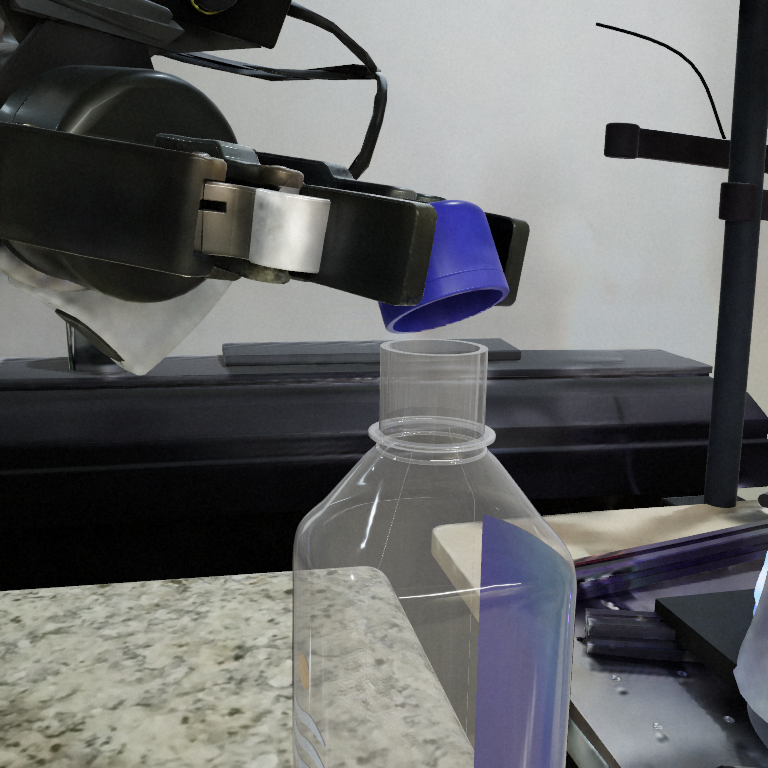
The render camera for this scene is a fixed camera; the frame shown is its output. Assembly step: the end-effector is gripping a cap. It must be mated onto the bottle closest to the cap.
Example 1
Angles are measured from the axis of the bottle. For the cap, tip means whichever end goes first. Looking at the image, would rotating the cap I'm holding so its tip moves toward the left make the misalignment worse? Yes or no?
No
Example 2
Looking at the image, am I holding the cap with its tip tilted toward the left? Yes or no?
No
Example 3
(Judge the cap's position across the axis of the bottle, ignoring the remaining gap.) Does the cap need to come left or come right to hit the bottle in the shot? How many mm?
Left, 3 mm
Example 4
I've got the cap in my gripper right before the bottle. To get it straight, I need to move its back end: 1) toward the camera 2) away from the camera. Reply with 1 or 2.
1
